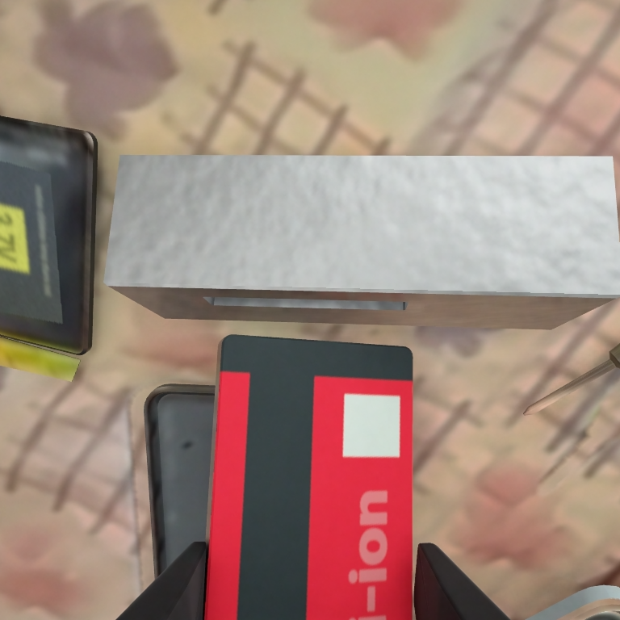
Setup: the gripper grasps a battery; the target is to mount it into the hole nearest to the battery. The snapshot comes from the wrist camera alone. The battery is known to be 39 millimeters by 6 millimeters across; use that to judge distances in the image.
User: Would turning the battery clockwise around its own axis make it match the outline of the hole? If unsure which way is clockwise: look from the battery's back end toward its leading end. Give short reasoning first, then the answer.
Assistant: Across its leading end, its midline runs from (220, 335) to (406, 347)
Matched to the hole, that would run from (222, 339) to (417, 344)
So it's rolled about 22° clockwise
=> no

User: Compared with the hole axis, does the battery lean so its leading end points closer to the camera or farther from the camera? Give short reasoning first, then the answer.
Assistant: Leading end at (318, 341)
50 mm back along its center line: (309, 613)
If it were straight, that would be at (307, 617)
The difference has a component of 4.0 px farther from the camera
At about 1.93 px/mm, that's 4.0 / 1.93 = 2.1 mm
Its back end leans asin(2.1 / 50) = 2° that way, so its leading end points closer to the camera
=> closer

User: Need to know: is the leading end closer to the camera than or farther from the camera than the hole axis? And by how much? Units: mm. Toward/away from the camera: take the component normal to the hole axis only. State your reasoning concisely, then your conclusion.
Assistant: Leading end at (318, 341), hole at (305, 303)
Gap along the axis ≈ 7.8 mm
Pushed straight in, it lands at (320, 303)
Its miss has a component of 0.9 px closer to the camera
Scale that way ≈ 1.08 px/mm
Offset = 0.9 / 1.08 = 0.8 mm
=> closer, 0.8 mm

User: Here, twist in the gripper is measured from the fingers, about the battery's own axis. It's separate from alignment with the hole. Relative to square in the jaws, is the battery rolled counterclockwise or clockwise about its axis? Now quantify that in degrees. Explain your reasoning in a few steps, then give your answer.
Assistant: Across its leading end, its midline runs from (220, 335) to (406, 347)
Square in the fingers, that would run from (221, 338) to (416, 345)
So it's rolled about 17° clockwise
=> clockwise, 17°

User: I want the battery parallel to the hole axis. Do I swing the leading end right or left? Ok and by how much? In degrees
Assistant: right, 1°

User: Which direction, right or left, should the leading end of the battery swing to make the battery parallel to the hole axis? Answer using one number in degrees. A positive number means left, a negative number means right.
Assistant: -1
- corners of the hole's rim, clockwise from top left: (202, 296), (408, 302), (405, 310), (212, 305)
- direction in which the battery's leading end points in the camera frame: [0.03, -0.99, 0.17]
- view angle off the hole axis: 77°
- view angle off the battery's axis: 84°
